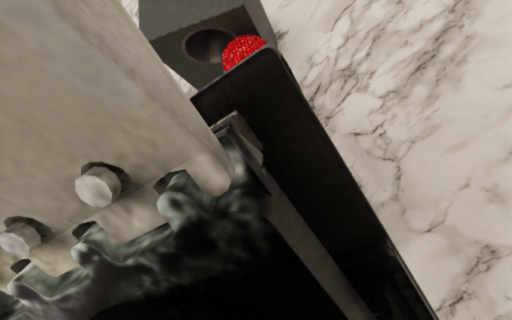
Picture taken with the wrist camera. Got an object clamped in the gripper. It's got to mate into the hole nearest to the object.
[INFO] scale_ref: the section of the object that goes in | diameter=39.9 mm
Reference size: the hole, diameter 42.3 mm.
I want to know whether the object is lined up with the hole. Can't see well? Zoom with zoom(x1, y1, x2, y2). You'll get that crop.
zoom(140, 0, 330, 190)
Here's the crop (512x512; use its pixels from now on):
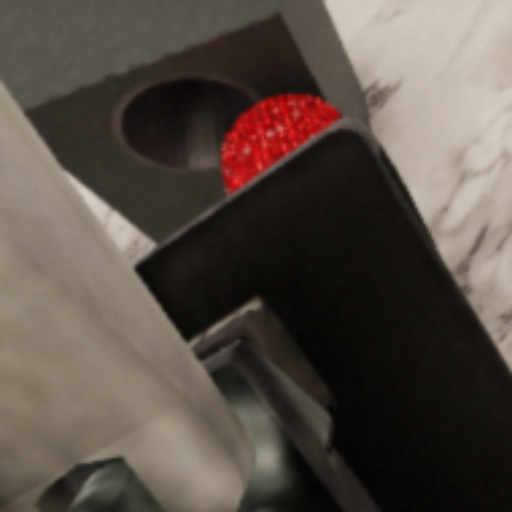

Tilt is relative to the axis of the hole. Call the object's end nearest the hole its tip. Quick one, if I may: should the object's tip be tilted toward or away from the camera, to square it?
Toward

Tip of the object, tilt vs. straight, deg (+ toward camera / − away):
-18°

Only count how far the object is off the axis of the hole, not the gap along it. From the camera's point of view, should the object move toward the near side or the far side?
Toward the far side.

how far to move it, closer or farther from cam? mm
farther, 2.2 mm

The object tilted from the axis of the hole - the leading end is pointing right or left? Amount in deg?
left, 5 degrees

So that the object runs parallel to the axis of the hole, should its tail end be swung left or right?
left
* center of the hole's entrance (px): (193, 127)
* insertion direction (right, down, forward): [-0.12, -0.96, 0.24]
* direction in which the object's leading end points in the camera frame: [-0.20, -0.83, 0.51]
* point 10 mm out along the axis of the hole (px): (195, 156)
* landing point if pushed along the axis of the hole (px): (280, 114)
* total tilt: 18 degrees
